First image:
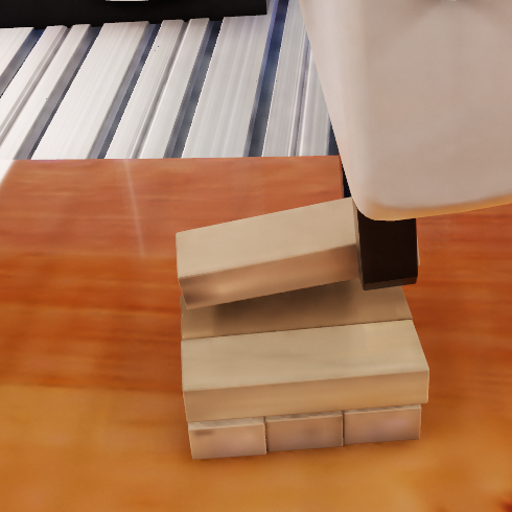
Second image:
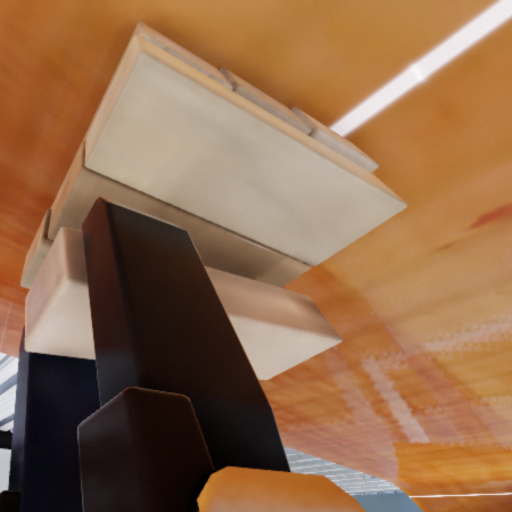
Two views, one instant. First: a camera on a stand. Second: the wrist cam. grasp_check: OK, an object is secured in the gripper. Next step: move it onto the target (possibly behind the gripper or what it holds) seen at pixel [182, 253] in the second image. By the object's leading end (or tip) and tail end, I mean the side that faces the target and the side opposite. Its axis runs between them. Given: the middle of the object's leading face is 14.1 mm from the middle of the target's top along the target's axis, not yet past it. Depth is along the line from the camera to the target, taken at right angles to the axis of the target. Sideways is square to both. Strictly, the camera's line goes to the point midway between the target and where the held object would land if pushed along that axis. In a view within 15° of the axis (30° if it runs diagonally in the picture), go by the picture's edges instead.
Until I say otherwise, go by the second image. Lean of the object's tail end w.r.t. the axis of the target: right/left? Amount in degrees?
8 degrees right

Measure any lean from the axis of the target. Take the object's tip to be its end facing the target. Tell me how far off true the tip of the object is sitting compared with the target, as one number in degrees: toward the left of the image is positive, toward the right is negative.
8°
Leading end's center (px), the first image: (296, 265)
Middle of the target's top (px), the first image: (291, 305)
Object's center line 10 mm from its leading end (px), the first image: (291, 242)
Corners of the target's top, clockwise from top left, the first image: (178, 293), (398, 272), (414, 318), (180, 339)
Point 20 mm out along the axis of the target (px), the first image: (288, 257)
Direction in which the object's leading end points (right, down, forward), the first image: [0.27, 0.76, 0.59]
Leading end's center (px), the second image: (176, 296)
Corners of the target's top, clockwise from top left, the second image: (81, 166), (315, 267), (248, 310), (45, 239)
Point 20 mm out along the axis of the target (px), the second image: (198, 311)
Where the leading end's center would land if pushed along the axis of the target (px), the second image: (168, 257)
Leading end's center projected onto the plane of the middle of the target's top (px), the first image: (298, 298)
